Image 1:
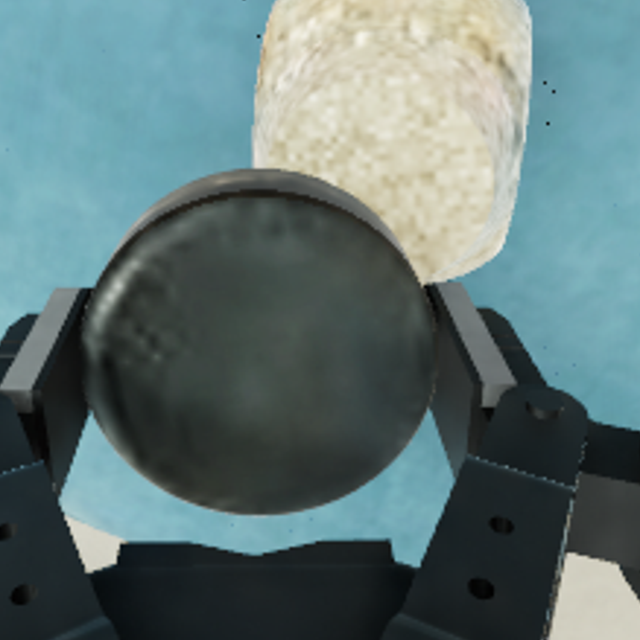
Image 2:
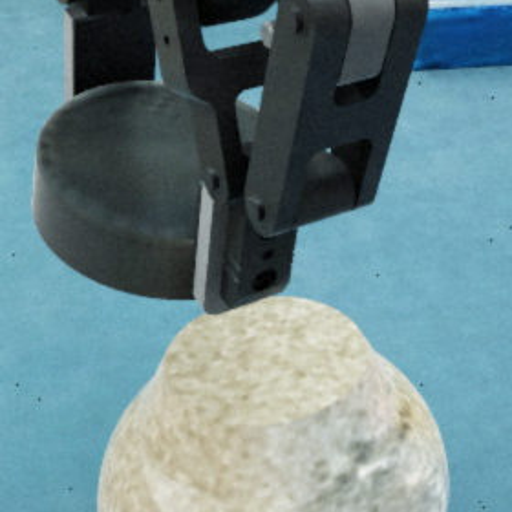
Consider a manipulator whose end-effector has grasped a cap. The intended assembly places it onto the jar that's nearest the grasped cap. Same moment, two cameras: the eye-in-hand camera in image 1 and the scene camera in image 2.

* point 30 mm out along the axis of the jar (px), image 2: [258, 264]
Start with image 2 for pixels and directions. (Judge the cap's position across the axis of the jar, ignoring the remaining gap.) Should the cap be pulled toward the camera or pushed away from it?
pulled
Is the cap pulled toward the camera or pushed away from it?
pushed
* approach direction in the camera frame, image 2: [-0.02, 0.84, 0.54]
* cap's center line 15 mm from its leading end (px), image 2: [174, 166]
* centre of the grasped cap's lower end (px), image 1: [259, 322]
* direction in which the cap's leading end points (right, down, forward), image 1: [0.00, -0.28, 0.96]
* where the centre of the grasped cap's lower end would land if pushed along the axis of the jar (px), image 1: [294, 234]
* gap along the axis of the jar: 41.1 mm
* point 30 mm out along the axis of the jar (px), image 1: [365, 243]
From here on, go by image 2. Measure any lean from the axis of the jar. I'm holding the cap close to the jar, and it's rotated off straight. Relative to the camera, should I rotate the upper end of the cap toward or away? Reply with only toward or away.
away
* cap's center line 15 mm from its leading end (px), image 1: [258, 357]
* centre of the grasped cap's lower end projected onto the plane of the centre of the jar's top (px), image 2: [183, 338]
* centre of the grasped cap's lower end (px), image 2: [167, 212]
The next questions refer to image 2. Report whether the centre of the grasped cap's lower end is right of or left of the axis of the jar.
left
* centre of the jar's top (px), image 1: [376, 186]
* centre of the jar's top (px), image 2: [266, 356]
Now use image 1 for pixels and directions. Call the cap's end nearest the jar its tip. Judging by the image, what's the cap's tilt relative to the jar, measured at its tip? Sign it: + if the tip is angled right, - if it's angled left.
-10°
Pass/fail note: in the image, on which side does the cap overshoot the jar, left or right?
Left
